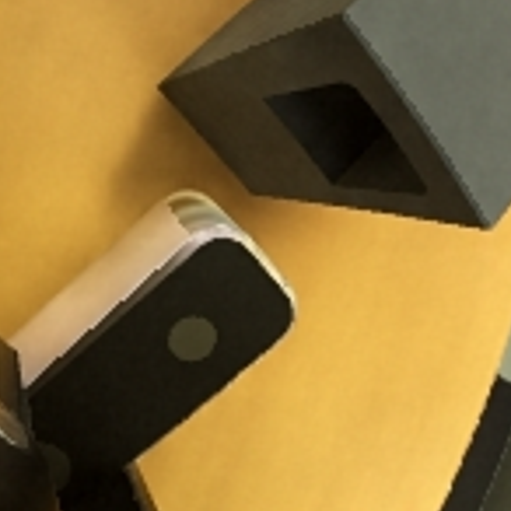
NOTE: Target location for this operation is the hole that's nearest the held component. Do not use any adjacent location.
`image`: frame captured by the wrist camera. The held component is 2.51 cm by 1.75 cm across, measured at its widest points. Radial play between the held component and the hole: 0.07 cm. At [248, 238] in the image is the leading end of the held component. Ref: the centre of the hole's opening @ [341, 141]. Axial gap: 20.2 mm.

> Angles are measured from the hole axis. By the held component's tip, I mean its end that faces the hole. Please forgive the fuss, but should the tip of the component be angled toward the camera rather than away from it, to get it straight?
No

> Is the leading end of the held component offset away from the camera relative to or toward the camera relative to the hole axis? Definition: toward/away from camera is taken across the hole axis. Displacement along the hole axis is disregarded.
toward

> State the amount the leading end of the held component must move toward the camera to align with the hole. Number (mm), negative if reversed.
-2.3

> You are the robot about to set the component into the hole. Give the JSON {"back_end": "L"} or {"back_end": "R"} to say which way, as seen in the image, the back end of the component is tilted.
{"back_end": "L"}

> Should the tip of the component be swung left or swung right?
It should be swung left.
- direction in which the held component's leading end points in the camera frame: [0.73, -0.65, -0.18]
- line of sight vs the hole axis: 66 degrees
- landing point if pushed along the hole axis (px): [346, 136]
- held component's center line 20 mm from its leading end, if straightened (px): [140, 348]
